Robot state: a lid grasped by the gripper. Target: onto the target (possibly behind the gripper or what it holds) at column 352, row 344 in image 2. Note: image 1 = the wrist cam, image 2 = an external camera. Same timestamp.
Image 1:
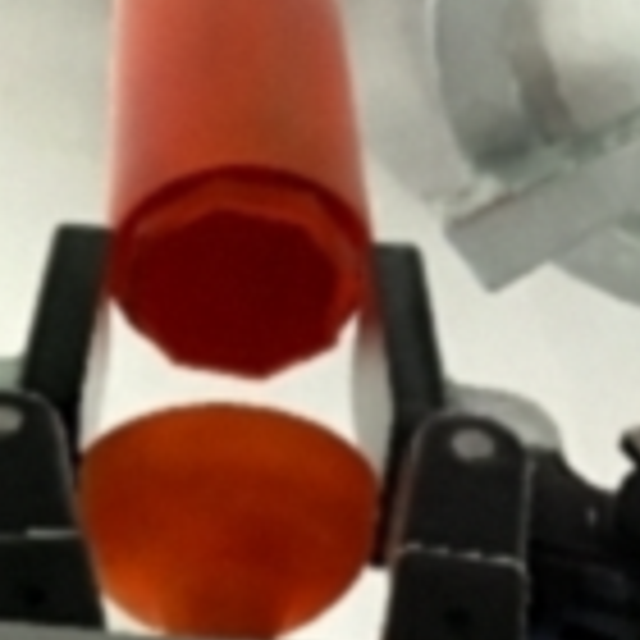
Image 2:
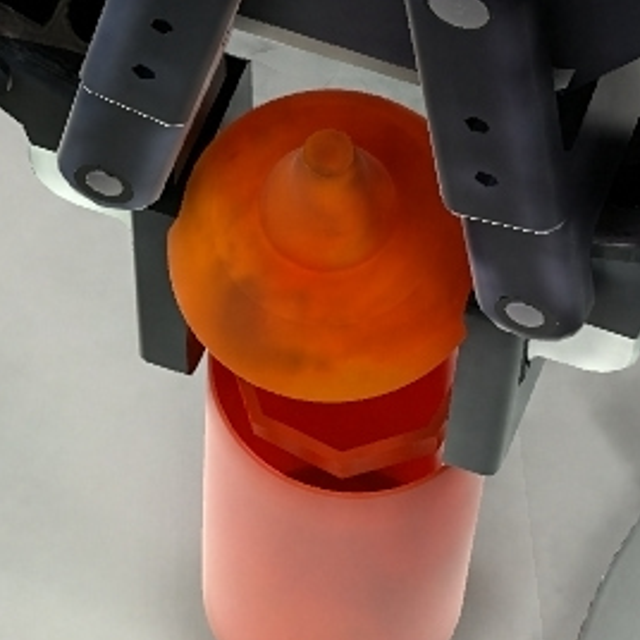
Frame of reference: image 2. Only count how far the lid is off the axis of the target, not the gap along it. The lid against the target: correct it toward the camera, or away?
away

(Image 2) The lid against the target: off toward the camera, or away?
toward the camera

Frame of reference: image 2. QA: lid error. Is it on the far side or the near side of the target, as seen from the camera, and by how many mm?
Near side, 2.8 mm

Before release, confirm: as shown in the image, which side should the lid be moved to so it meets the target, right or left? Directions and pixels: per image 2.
Right

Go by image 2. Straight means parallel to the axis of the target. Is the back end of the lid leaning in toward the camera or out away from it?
toward

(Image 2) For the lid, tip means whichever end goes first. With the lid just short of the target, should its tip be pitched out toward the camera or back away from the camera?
Out toward the camera

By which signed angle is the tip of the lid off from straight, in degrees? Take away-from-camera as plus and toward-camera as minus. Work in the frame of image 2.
+4°
